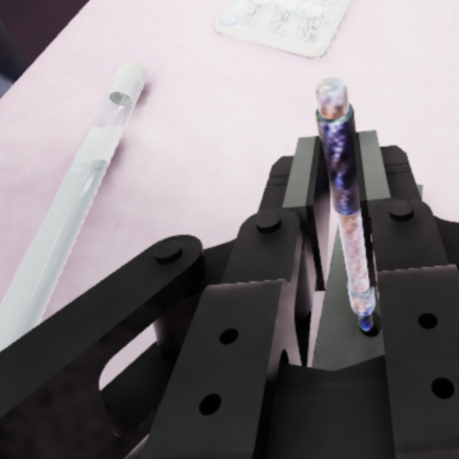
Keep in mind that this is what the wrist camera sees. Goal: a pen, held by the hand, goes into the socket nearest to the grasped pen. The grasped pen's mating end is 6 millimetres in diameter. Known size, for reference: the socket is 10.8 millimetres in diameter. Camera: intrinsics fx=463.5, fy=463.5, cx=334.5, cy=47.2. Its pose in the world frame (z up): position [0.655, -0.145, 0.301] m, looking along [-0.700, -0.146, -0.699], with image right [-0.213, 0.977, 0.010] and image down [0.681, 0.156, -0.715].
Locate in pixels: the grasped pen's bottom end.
(366, 324)
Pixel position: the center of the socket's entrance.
(370, 323)
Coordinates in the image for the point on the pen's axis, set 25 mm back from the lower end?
(362, 297)
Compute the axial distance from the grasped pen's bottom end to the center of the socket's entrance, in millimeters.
7.3
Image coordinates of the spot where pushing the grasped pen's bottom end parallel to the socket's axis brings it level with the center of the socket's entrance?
(365, 329)
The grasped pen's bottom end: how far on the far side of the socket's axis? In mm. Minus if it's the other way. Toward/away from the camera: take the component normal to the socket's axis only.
-3.0
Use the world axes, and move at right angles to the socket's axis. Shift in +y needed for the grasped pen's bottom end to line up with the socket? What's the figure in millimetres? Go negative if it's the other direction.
+1.8
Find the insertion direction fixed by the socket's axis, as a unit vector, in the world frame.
[0.00, 0.00, -1.00]
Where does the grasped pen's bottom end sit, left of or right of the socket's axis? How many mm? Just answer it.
1.6 mm left
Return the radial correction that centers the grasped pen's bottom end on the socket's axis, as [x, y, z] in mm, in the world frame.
[-2.9, 1.8, 0.0]
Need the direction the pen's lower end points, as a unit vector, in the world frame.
[0.10, 0.14, -0.98]
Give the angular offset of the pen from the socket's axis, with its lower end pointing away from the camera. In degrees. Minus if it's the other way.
-6
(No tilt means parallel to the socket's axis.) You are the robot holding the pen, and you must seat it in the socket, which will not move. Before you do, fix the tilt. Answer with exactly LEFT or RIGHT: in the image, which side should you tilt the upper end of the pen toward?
RIGHT
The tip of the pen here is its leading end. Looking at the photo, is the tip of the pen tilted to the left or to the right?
To the right.
